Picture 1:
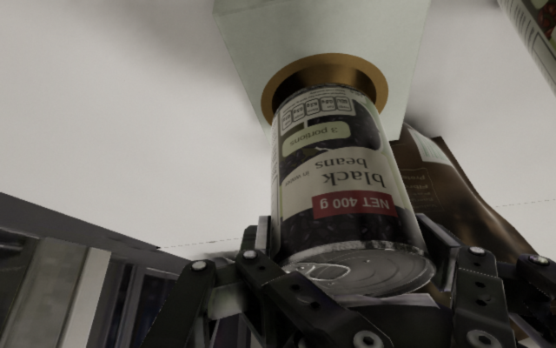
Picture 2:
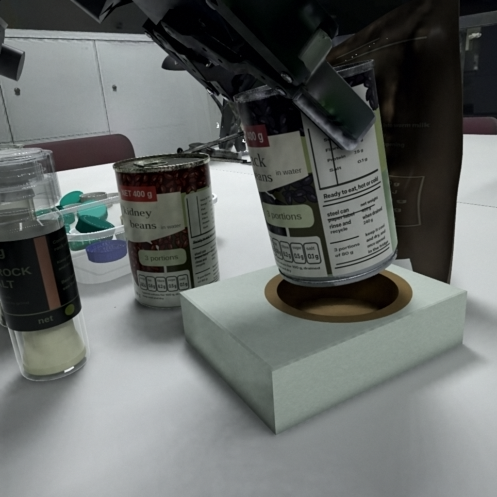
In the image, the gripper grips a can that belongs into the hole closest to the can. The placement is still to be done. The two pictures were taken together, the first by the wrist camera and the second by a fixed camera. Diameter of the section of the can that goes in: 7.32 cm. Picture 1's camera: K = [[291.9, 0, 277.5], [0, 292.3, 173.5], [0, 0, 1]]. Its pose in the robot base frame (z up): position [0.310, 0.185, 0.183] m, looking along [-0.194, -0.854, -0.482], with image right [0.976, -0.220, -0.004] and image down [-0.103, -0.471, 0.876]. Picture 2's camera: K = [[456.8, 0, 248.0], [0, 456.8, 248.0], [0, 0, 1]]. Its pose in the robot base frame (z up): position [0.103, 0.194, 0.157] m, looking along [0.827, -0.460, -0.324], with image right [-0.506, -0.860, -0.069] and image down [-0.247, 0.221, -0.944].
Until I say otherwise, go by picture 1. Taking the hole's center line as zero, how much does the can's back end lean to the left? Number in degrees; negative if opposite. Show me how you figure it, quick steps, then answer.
Leading end at [323, 127]
50 mm back along its center line: [333, 185]
If it were straight, that would be at [329, 192]
The difference has a component of 4.5 px to the right
At about 1.69 px/mm, that's 4.5 / 1.69 = 2.7 mm
Its back end leans asin(2.7 / 50) = 3° that way, so its leading end points to the left
Answer: -3
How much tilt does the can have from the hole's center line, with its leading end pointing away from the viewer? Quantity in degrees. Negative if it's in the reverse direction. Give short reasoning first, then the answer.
If it were straight, the can would be seen about 53° from end-on
It's seen about 43° from end-on
Its back end leans 53 - 43 = 10° toward the viewer, so its leading end points away from the viewer
Answer: 10
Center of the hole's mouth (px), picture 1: [322, 105]
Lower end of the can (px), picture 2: [336, 258]
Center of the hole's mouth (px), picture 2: [336, 288]
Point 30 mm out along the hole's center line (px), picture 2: [335, 242]
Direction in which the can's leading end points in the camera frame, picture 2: [0.24, 0.91, 0.35]
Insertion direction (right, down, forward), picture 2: [0.07, 0.94, 0.32]
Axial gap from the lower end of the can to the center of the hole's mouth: 20.1 mm
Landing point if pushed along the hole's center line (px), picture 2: [336, 288]
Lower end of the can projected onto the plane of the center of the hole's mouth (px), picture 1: [321, 105]
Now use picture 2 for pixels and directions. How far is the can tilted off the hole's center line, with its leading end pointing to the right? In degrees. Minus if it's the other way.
9
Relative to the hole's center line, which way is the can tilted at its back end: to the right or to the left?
Left
